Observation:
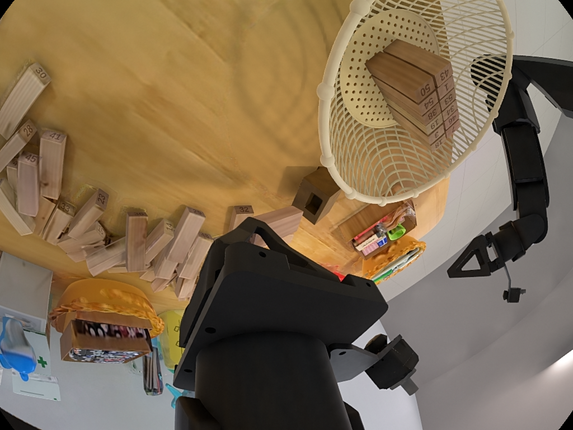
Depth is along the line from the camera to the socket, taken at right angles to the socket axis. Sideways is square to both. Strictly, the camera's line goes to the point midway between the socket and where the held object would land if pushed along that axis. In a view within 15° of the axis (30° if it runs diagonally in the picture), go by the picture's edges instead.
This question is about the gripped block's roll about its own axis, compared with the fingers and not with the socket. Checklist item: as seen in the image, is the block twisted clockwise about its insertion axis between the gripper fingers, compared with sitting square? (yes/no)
No

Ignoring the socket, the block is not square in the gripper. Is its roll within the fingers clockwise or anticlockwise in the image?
Anticlockwise

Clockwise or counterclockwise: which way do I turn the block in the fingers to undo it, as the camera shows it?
clockwise

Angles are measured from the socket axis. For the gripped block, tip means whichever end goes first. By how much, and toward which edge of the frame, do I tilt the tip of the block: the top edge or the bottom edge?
9° toward the top edge

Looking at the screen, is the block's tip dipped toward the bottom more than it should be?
Yes

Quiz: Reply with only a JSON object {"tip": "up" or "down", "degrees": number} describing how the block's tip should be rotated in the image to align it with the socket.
{"tip": "up", "degrees": 9}

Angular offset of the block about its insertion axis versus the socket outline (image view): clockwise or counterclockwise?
counterclockwise

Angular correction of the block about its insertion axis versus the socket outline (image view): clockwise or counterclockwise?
clockwise

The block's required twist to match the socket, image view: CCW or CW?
CW

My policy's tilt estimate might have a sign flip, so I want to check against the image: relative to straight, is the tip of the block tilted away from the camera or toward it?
The tip is tilted away from the camera.
